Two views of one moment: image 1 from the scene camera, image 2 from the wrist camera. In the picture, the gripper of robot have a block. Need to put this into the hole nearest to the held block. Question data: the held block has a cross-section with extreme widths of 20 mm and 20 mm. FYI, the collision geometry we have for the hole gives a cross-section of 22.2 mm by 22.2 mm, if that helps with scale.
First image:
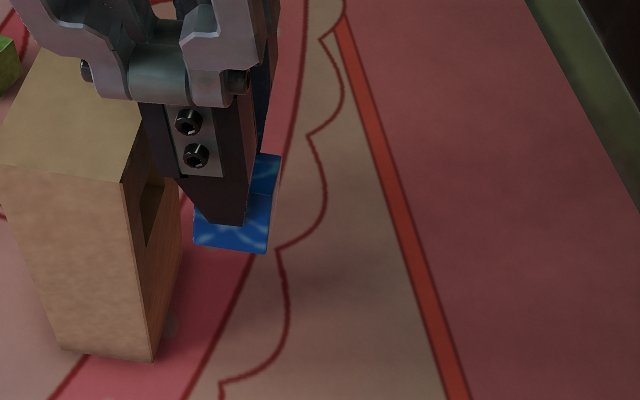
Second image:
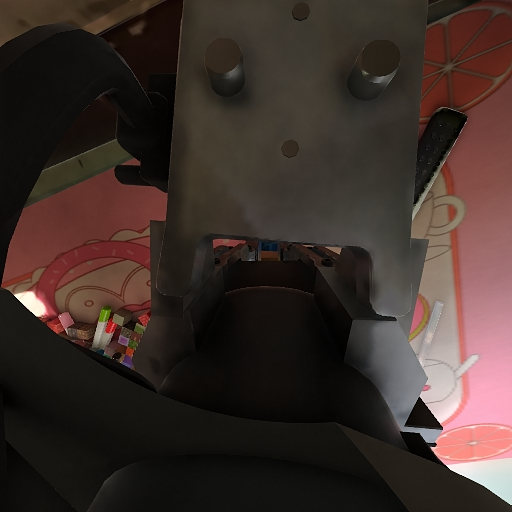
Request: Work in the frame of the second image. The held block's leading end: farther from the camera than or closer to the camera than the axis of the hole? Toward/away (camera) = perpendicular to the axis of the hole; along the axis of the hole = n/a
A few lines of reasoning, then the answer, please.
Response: The second image: leading end at (270, 249), hole at (270, 259)
The first image: leading end at (201, 193), hole at (153, 193)
Let g be the gap along the axis, d the offset away from the second image's camera, and s the offset to the right in the second image
s ≈ 0.5 mm
In the second image it looks 12.1 mm out along the axis: 0.97 g + 0.25 d = 12.1
In the first image it looks -2.1 mm across the axis (down is positive): 0.59 d + 0.81 s = -2.1
Solving: g = 13.6 mm, d = -4.2 mm
=> Closer

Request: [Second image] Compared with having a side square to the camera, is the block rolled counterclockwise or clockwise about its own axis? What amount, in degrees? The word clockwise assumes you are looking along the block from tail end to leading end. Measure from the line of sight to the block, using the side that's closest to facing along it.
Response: 17 degrees clockwise

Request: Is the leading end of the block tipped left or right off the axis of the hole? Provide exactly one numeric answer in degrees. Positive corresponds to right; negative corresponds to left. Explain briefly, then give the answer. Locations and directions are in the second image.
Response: Leading end at (270, 249)
10 mm back along its center line: (270, 241)
If it were straight, that would be at (270, 241)
The difference has a component of 0.1 px right
At about 0.88 px/mm, that's 0.1 / 0.88 = 0.1 mm
Its tail end leans asin(0.1 / 10) = 1° that way, so its leading end points left
=> -1

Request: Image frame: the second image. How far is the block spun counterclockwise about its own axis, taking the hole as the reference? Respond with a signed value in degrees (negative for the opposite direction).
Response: -18

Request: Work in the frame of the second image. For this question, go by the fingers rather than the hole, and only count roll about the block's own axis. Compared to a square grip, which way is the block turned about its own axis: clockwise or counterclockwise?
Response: Clockwise

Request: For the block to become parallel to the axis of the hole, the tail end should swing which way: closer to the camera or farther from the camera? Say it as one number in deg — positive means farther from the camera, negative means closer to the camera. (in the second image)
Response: 1

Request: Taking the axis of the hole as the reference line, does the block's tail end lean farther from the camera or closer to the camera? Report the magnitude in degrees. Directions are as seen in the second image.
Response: 1 degree closer
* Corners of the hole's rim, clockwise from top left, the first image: (160, 137), (165, 186), (145, 248), (138, 202)
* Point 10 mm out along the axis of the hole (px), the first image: (189, 199)
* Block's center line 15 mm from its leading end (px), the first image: (256, 202)
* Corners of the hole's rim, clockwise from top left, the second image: (261, 257), (278, 257), (280, 262), (260, 262)
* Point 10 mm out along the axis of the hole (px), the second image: (270, 251)
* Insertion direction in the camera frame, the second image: [0.02, 0.97, 0.22]
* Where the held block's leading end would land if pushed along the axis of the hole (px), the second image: (270, 260)
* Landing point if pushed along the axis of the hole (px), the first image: (151, 185)
